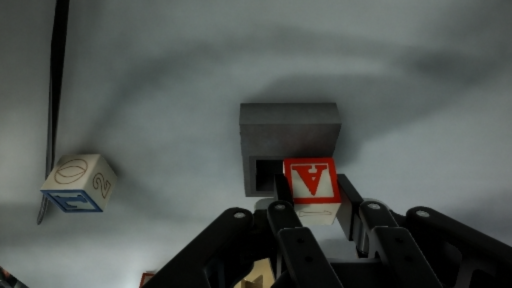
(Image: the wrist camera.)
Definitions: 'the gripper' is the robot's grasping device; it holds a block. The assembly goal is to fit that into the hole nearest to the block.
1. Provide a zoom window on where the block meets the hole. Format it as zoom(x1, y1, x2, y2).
zoom(200, 50, 420, 270)
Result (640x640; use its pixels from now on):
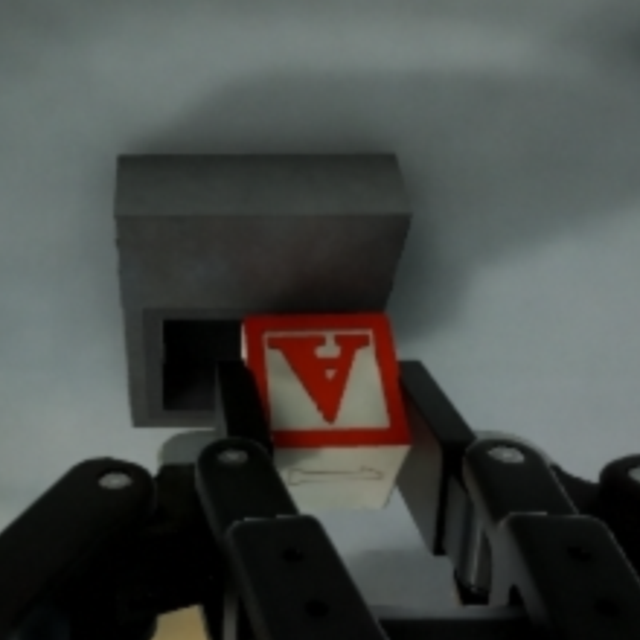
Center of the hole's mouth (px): (239, 368)
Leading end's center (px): (308, 352)
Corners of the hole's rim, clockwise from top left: (160, 319), (326, 318), (307, 411), (163, 411)
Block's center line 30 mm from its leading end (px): (325, 480)
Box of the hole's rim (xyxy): [160, 318, 326, 411]
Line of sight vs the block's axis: 58°
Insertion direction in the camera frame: [0.01, -0.74, 0.68]
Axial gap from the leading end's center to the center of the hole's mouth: 1.6 mm
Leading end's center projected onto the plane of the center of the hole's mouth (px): (307, 346)

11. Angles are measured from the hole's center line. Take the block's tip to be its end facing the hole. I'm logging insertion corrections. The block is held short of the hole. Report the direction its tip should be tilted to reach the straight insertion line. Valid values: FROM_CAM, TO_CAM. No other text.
FROM_CAM

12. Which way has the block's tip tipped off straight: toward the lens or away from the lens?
Toward the lens, by 5°.

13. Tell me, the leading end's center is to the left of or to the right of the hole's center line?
Right

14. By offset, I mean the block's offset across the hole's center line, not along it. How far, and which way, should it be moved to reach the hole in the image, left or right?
15.8 mm left

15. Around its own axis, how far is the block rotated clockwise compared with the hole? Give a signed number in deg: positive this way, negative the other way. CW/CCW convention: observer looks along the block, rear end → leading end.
-2

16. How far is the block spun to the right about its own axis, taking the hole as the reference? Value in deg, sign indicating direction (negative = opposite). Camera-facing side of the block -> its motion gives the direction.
-2

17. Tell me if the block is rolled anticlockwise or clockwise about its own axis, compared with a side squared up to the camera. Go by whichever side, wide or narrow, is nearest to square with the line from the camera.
Clockwise

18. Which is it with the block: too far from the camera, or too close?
Too close to the camera, 6.0 mm.
